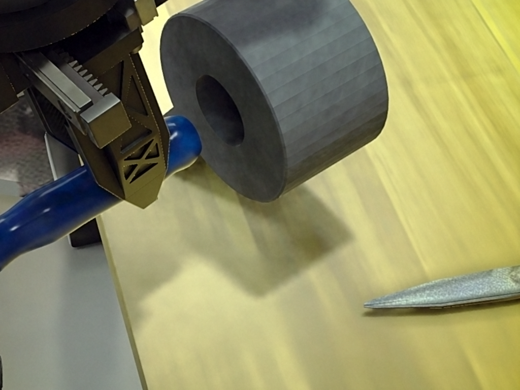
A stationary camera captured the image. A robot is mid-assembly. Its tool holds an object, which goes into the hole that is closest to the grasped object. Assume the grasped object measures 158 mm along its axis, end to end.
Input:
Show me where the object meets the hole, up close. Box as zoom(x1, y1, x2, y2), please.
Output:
zoom(30, 0, 320, 290)
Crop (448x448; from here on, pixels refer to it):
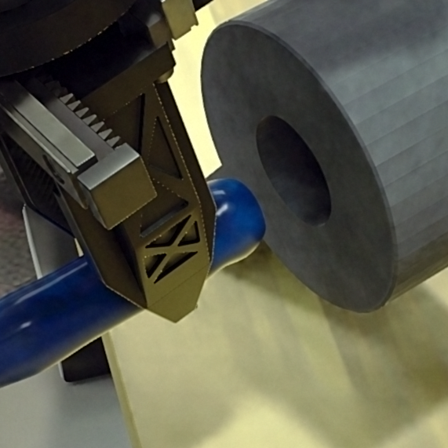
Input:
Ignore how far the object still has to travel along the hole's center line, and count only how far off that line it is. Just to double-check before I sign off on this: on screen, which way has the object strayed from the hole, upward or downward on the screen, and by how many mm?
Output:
Downward, 2 mm
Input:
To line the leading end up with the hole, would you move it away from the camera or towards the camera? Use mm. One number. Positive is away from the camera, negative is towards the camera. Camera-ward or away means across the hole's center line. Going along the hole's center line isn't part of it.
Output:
-3
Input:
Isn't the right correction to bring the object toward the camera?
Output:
Yes
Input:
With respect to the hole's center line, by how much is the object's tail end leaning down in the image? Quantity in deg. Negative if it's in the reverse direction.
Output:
0
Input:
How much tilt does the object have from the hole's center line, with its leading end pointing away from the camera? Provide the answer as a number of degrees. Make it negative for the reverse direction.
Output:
0
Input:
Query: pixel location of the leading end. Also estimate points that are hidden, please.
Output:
(248, 206)
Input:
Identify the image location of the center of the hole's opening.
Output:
(293, 171)
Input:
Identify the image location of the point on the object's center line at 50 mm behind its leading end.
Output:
(58, 314)
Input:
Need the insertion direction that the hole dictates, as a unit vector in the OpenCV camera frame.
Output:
[0.78, -0.47, 0.41]
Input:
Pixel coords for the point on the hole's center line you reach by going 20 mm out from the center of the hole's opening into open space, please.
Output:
(220, 211)
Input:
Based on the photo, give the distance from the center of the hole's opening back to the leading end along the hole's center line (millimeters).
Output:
13 mm
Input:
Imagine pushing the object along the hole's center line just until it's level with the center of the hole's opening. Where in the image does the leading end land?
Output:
(293, 181)
